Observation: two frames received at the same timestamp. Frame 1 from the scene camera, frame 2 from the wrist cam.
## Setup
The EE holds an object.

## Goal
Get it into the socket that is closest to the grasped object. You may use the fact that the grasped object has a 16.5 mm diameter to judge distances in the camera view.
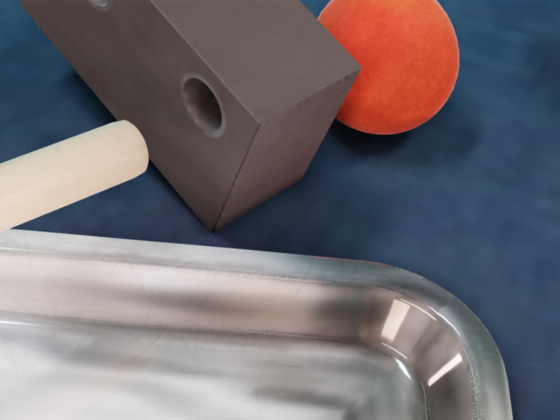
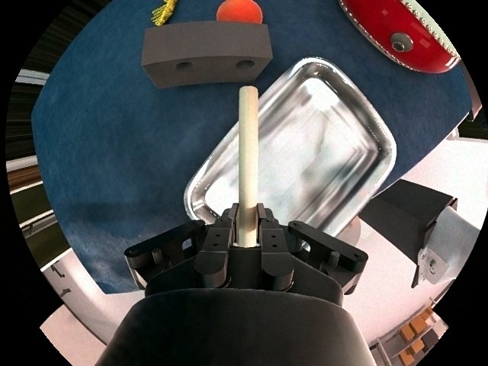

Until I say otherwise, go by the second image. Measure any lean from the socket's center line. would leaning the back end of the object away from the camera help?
yes

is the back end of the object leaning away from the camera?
no

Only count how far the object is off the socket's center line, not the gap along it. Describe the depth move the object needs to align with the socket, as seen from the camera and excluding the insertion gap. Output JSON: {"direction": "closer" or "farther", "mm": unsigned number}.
{"direction": "closer", "mm": 1.9}

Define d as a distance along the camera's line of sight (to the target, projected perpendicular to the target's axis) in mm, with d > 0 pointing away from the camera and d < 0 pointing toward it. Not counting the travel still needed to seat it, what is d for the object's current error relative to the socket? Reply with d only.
1.9

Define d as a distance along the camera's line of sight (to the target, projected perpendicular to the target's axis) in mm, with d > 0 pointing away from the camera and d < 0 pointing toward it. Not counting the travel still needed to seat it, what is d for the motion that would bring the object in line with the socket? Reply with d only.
-1.9

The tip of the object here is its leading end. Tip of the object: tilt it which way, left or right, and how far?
5° to the left

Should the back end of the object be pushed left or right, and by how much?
Right, 5°
